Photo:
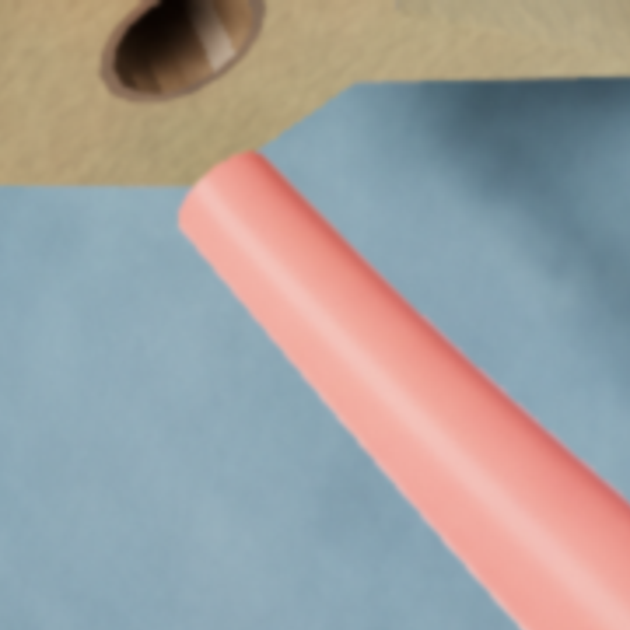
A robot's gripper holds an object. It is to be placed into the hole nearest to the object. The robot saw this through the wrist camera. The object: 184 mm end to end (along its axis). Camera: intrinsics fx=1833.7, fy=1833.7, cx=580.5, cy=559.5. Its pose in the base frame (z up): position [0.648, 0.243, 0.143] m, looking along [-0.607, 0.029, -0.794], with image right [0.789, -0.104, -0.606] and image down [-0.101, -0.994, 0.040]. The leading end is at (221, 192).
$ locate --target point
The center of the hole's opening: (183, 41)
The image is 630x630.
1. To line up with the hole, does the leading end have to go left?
No
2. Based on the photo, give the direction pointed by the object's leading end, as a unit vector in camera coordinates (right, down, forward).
[-0.67, -0.72, 0.17]
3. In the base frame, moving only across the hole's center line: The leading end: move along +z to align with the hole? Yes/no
Yes
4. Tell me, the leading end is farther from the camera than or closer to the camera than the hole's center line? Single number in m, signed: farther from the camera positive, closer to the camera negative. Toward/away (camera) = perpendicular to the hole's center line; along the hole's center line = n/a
+0.0034
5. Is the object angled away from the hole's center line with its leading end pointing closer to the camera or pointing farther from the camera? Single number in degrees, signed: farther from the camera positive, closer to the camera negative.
-5
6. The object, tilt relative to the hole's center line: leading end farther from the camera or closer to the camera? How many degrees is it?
5° closer
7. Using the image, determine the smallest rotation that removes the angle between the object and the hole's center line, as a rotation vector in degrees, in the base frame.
[-13, -6, -10]
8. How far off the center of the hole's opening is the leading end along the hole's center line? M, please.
0.0104 m
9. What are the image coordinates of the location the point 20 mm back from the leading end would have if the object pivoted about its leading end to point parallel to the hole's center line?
(329, 427)
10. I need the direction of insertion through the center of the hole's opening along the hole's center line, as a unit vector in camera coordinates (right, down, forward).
[-0.42, -0.86, 0.28]
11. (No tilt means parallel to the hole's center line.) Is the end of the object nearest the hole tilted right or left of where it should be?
left
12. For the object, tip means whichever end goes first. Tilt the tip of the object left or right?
Right
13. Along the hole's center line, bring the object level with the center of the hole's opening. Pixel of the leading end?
(169, 77)
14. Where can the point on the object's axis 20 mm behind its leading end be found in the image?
(404, 389)
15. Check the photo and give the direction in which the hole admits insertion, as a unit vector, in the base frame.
[-0.42, 0.91, 0.00]
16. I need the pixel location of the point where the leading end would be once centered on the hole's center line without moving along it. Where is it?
(237, 157)
